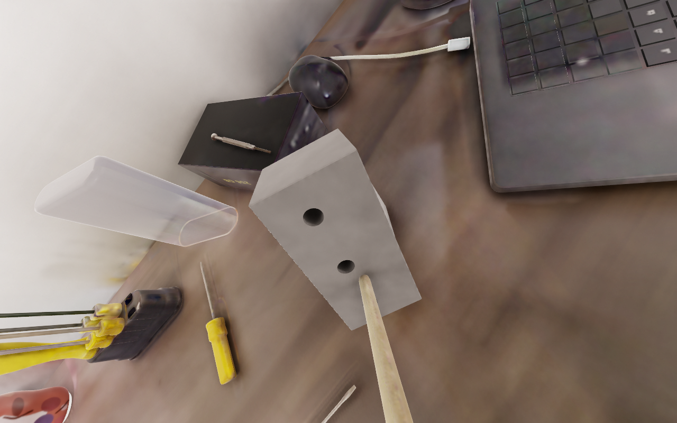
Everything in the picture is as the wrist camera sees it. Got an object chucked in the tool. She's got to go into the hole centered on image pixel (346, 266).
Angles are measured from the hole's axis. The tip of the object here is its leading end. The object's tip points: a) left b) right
b

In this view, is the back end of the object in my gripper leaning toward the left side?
Yes

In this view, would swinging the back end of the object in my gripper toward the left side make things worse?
Yes

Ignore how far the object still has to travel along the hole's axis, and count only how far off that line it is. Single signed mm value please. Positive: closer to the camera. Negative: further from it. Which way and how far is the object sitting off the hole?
-9.3

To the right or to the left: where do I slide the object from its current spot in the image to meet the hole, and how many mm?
To the left, 6.6 mm

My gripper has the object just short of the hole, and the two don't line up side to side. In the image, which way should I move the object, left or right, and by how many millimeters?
Left, 6.6 mm
